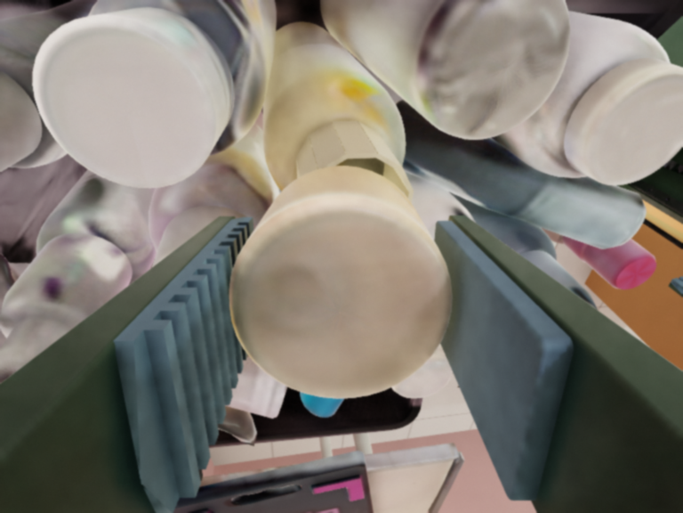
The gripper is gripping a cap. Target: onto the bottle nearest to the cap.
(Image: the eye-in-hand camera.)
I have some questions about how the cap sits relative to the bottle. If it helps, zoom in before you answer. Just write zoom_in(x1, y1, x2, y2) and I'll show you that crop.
zoom_in(220, 30, 630, 440)
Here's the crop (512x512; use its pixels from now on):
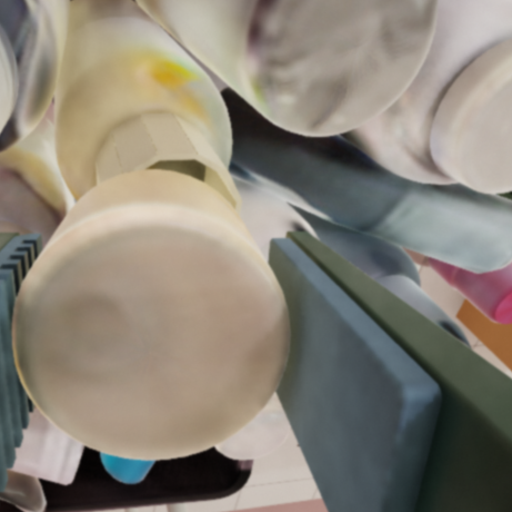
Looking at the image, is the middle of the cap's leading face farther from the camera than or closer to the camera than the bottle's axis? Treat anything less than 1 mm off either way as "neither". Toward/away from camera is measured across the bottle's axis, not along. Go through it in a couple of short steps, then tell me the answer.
Leading end at (152, 271), bottle at (173, 220)
Gap along the axis ≈ 22.4 mm
Pushed straight on, it lands at (137, 216)
Its miss has a component of 16.0 px closer to the camera
Scale that way ≈ 3.67 px/mm
Offset = 16.0 / 3.67 = 4.4 mm
Answer: closer
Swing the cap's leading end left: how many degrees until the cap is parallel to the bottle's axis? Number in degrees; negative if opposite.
4
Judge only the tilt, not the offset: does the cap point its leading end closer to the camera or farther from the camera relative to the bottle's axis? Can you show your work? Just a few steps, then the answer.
Leading end at (152, 271)
30 mm back along its center line: (154, 344)
If it were straight, that would be at (185, 386)
The difference has a component of 42.7 px closer to the camera
At about 4.78 px/mm, that's 42.7 / 4.78 = 8.9 mm
Its tail end leans asin(8.9 / 30) = 17° that way, so its leading end points farther from the camera
Answer: farther
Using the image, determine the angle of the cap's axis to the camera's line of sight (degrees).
20 deg
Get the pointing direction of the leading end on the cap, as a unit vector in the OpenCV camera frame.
[-0.01, -0.36, 0.93]
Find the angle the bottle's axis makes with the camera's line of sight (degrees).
32 deg
